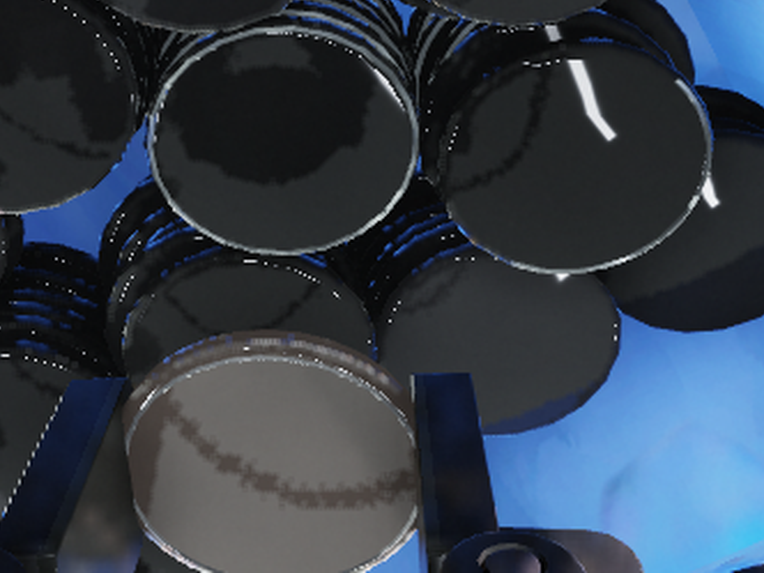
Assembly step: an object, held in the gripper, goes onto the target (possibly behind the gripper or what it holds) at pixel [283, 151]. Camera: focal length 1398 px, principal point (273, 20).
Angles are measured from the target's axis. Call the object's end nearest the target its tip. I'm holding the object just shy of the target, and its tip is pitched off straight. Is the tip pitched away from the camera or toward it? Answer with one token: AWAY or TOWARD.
AWAY

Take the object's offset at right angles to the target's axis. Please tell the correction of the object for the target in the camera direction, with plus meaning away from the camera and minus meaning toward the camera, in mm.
-17 mm

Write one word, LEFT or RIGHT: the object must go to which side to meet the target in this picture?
RIGHT

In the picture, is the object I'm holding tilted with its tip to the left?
No

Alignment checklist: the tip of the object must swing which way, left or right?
left
